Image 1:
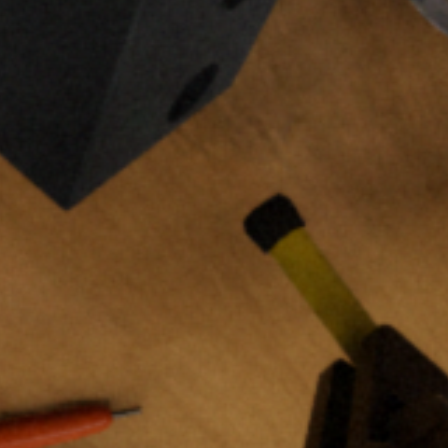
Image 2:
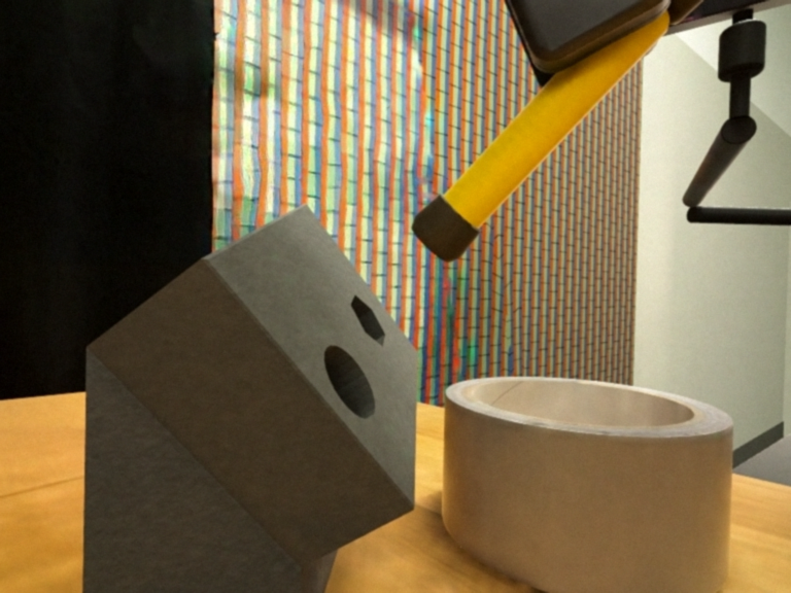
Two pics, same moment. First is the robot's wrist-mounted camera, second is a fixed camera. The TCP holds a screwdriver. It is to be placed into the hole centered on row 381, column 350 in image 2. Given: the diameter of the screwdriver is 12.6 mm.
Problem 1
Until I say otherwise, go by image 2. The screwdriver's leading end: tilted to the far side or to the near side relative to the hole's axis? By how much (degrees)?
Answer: Far side, 7°
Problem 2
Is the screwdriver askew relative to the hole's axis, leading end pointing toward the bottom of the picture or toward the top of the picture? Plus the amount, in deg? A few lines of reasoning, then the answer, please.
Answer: Leading end at (431, 244)
30 mm back along its center line: (541, 126)
If it were straight, that would be at (561, 156)
The difference has a component of 34.0 px toward the top of the picture
At about 5.31 px/mm, that's 34.0 / 5.31 = 6.4 mm
Its back end leans asin(6.4 / 30) = 12° that way, so its leading end points toward the bottom of the picture
Answer: Down, 12°
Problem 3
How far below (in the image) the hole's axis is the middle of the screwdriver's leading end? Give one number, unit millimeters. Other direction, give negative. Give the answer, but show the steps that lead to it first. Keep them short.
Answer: Leading end at (431, 244), hole at (350, 381)
Gap along the axis ≈ 32.4 mm
Pushed straight in, it lands at (309, 325)
Its miss has a component of 68.9 px toward the top of the picture
Scale that way ≈ 4.45 px/mm
Offset = 68.9 / 4.45 = 15.5 mm
Answer: -15.5
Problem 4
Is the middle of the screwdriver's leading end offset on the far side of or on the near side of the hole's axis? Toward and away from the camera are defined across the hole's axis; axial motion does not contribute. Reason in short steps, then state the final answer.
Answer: Image 2: leading end at (431, 244), hole at (350, 381)
Image 1: leading end at (262, 208), hole at (192, 93)
Let g be the gap along the axis, d the offset away from image 2's camera, and s the offset downward in image 2
s ≈ -15.5 mm
In image 2 it looks 28.2 mm out along the axis: 0.92 g + 0.4 d + 0.03 s = 28.2
In image 1 it looks 9.9 mm across the axis (down is positive): -0.87 d - 0.5 s = 9.9
Solving: g = 32.2 mm, d = -2.5 mm
Answer: Near side
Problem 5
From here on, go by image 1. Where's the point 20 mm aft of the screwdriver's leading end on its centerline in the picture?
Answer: (316, 279)
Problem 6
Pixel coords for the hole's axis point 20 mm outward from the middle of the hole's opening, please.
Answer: (254, 144)
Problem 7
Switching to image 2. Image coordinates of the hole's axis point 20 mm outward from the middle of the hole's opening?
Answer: (423, 335)
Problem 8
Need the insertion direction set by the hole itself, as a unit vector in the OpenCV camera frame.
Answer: [-0.81, 0.53, 0.23]
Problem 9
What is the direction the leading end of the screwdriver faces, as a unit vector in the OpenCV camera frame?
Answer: [-0.65, 0.68, 0.33]
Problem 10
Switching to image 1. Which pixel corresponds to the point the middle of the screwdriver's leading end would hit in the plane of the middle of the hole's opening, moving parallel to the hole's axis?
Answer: (155, 117)
